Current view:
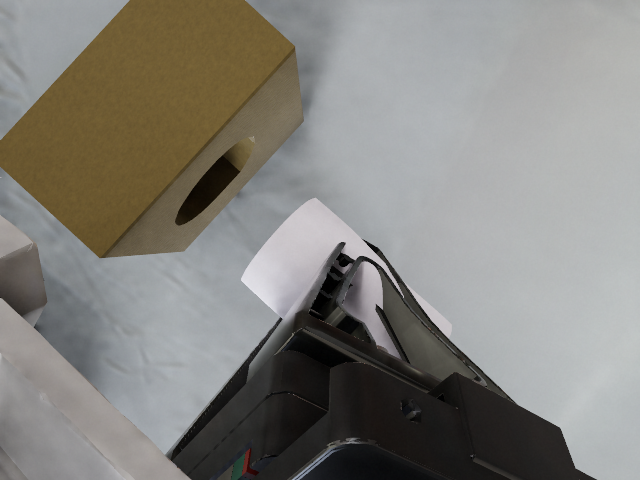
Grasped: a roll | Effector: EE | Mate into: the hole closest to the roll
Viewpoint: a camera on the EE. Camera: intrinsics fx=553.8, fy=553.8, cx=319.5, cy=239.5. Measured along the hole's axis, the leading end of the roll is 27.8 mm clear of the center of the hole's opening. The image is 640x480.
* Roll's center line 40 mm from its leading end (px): [373, 326]
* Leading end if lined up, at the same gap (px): [279, 240]
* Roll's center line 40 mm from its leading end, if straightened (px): [372, 325]
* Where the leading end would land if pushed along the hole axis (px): [214, 180]
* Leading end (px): [279, 240]
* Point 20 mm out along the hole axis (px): [261, 224]
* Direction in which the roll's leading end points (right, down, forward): [-0.74, -0.67, 0.08]
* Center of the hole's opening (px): [215, 182]
